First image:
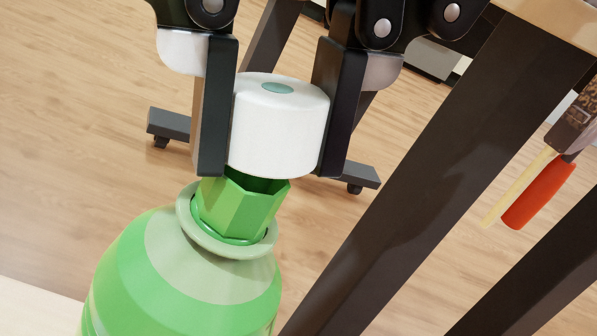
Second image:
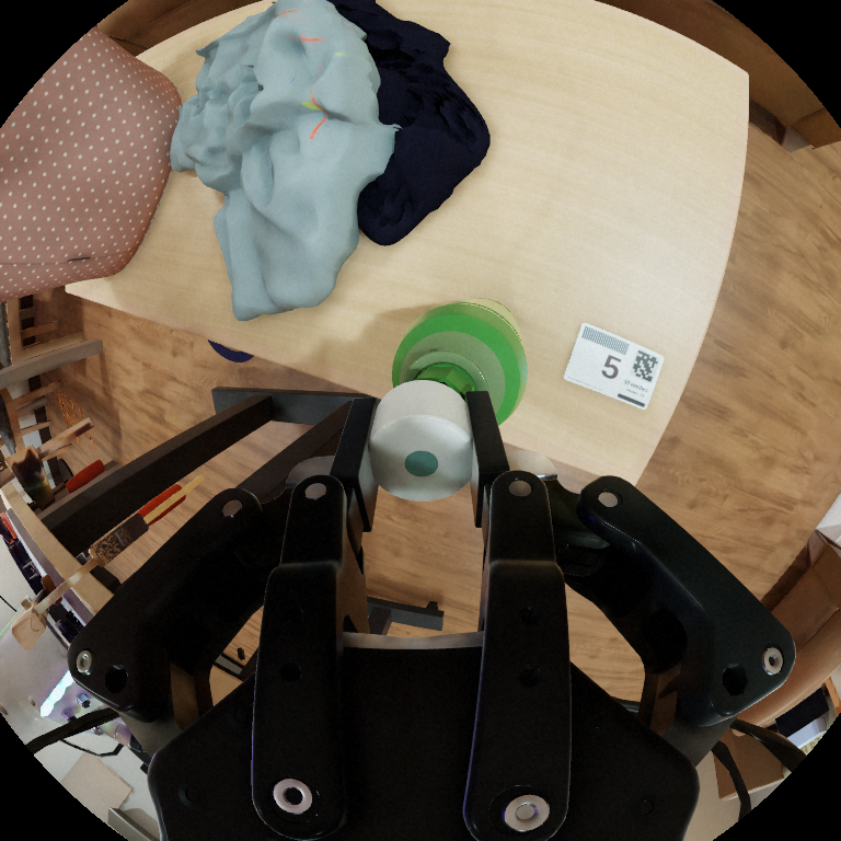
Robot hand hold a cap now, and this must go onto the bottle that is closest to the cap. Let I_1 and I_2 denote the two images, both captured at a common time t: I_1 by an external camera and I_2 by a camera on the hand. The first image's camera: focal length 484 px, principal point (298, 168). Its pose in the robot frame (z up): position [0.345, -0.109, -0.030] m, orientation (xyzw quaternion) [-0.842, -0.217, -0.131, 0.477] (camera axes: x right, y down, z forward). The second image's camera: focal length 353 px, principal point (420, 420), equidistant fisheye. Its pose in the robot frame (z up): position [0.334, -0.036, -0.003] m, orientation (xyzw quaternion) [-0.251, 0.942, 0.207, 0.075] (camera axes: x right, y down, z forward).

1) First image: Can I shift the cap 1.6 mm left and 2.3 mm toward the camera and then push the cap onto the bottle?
No. Tilt the cap's back end 16° right and 6° toward the camera, pivoting on its leading end. Then make that move, and guide it straight on.
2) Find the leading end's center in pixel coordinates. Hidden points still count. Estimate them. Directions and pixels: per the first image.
(266, 155)
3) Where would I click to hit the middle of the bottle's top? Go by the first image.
(252, 169)
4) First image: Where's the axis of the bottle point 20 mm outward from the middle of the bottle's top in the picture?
(280, 114)
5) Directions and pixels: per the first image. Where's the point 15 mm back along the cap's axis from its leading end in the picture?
(274, 107)
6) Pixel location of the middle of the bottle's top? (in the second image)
(433, 412)
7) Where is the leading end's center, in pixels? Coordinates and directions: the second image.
(422, 421)
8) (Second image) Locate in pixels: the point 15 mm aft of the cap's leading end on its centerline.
(421, 451)
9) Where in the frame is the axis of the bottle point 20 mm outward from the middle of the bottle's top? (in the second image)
(418, 437)
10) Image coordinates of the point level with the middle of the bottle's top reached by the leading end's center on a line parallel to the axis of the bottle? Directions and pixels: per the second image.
(426, 416)
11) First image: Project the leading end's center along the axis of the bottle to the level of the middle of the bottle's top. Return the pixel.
(259, 168)
